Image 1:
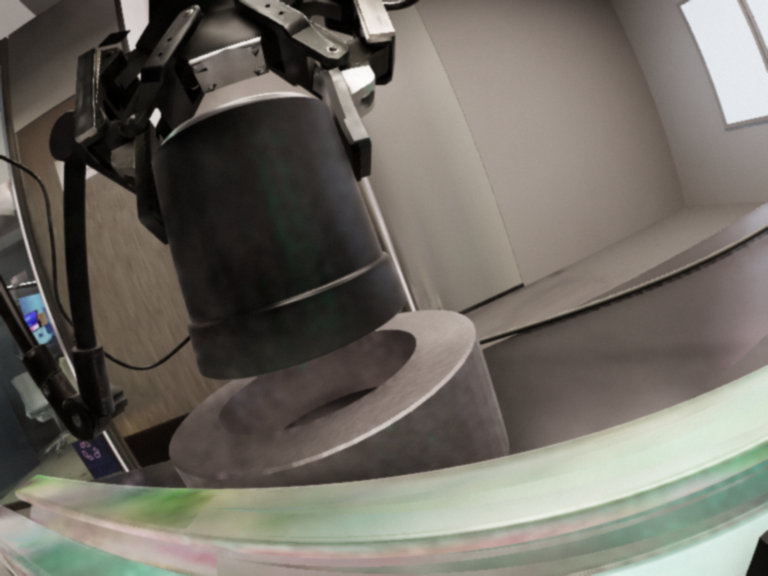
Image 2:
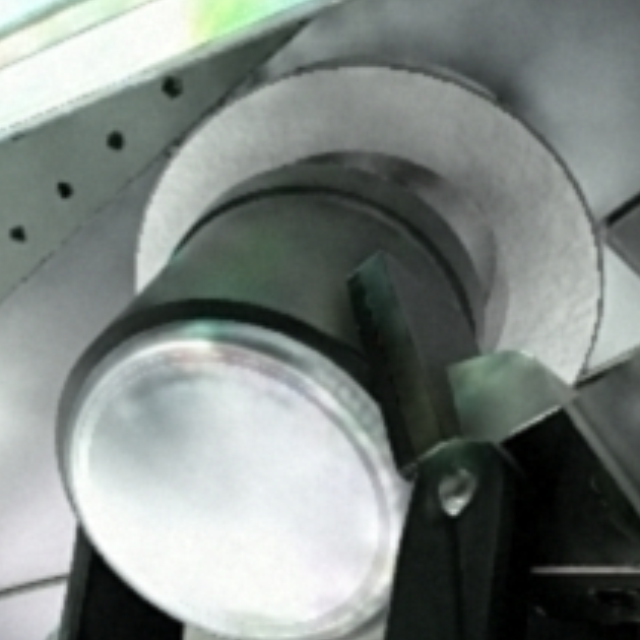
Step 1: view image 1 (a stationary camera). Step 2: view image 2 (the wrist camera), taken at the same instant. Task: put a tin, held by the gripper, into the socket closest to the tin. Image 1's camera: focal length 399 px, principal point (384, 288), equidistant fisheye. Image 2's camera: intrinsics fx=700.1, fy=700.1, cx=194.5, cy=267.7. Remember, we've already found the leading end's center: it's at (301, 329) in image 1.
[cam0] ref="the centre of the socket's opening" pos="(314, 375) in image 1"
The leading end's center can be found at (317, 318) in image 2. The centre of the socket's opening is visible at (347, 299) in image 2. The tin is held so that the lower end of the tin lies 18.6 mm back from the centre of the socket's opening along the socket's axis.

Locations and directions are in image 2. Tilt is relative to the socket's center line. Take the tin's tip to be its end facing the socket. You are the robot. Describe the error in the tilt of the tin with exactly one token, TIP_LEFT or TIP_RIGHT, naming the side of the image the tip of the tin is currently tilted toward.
TIP_RIGHT
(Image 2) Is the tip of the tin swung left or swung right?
It's swung right.
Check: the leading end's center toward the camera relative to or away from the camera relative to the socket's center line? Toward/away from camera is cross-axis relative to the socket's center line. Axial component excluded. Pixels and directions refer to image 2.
toward
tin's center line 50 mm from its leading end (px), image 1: (253, 188)
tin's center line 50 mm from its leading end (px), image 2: (264, 424)
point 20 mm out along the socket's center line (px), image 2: (341, 329)
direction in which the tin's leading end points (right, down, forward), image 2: [0.34, -0.31, 0.89]
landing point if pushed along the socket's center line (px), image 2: (325, 291)
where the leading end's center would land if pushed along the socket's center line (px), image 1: (322, 377)
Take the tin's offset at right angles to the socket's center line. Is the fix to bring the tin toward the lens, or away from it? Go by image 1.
Away from the lens, 5.8 mm.
